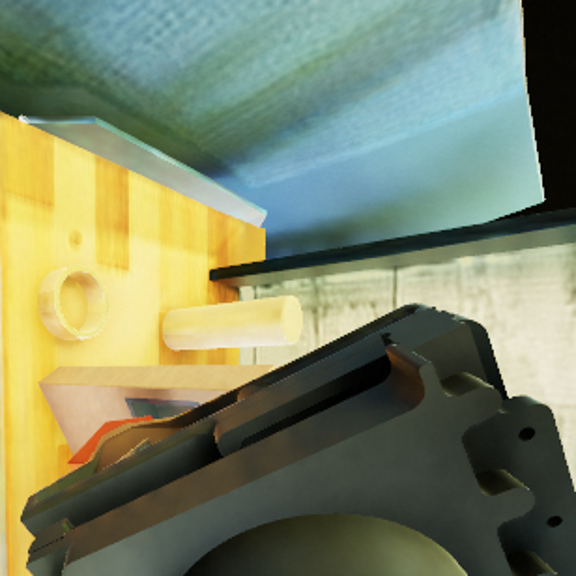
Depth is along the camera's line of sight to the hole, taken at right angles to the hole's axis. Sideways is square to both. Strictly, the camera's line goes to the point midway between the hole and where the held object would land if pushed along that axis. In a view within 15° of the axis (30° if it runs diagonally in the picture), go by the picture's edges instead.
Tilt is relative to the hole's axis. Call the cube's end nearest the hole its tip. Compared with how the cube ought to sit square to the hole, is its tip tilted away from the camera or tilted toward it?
Toward it

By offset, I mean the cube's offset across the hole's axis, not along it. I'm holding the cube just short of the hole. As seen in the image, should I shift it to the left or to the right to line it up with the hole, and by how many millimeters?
To the right, 6.2 mm

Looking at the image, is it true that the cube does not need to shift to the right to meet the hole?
No

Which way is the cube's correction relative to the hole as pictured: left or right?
Right

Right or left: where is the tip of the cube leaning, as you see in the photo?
left

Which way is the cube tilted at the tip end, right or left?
Left

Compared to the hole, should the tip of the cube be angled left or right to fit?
Right.

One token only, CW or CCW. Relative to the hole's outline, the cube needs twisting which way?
CW
